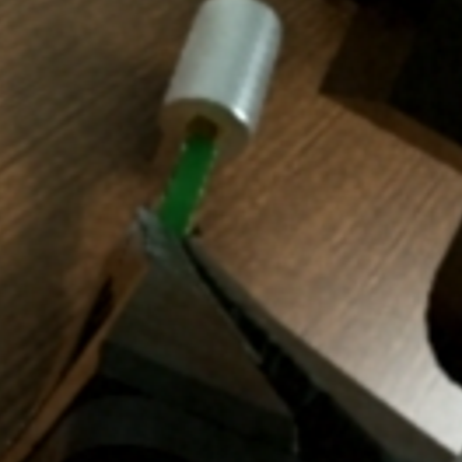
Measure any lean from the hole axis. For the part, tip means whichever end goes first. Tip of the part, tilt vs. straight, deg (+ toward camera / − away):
5°
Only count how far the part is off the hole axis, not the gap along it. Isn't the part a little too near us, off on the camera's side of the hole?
No
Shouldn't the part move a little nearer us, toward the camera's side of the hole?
Yes
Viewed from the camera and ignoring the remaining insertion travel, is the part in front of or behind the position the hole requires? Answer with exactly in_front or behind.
behind
